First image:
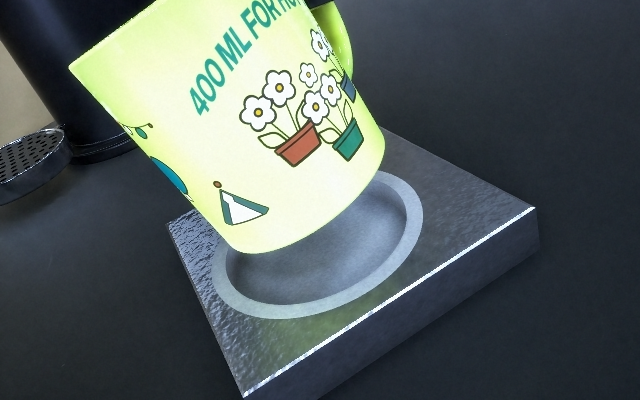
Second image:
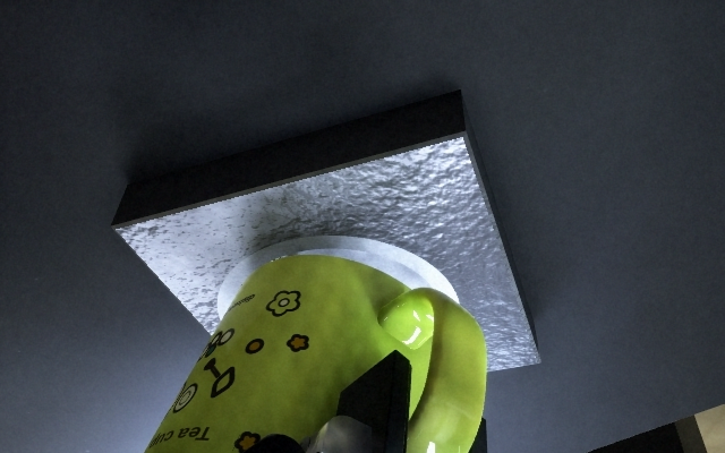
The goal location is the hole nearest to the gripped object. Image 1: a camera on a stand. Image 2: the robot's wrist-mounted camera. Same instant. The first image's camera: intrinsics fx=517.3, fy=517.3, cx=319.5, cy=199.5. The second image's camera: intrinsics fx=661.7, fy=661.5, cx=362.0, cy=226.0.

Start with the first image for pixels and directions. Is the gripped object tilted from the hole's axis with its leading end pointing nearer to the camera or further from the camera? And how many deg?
6° nearer
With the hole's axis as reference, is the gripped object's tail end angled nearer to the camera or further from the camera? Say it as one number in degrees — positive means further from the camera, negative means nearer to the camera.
6
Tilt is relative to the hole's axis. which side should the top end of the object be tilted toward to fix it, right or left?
right
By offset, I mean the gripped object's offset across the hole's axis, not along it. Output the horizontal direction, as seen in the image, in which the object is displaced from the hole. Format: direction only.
right
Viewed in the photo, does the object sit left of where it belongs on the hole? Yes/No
No
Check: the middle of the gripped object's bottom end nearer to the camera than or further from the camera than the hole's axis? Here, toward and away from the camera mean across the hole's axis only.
further
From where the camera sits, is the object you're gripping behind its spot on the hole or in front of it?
Behind
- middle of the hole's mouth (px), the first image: (313, 232)
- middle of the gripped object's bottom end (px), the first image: (303, 186)
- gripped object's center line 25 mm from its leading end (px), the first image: (272, 143)
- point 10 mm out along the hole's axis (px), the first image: (306, 215)
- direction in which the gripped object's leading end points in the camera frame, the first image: [0.53, 0.72, 0.45]
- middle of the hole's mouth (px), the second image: (338, 318)
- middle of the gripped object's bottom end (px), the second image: (342, 334)
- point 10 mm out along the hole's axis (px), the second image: (337, 338)
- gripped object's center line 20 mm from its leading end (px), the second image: (325, 377)
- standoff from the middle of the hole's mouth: 17 mm
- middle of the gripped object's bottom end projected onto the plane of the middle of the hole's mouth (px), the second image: (344, 299)
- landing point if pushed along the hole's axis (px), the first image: (315, 214)
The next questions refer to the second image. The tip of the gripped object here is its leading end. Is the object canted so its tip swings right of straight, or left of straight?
Right
